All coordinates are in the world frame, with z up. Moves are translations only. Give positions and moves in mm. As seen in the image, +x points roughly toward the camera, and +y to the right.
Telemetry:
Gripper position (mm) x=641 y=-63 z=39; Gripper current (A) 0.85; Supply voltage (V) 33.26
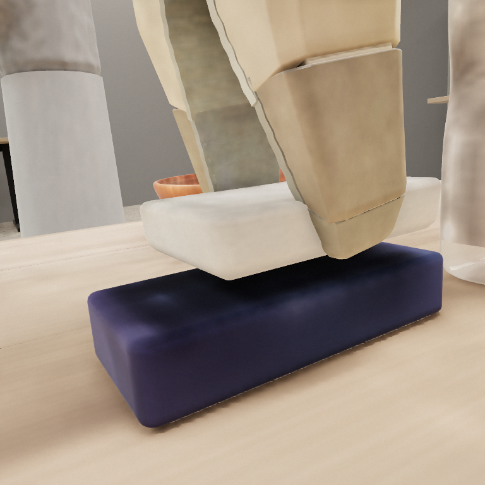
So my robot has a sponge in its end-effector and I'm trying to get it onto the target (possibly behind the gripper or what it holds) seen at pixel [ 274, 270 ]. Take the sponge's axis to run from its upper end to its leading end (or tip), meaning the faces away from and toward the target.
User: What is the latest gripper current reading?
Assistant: 0.85 A
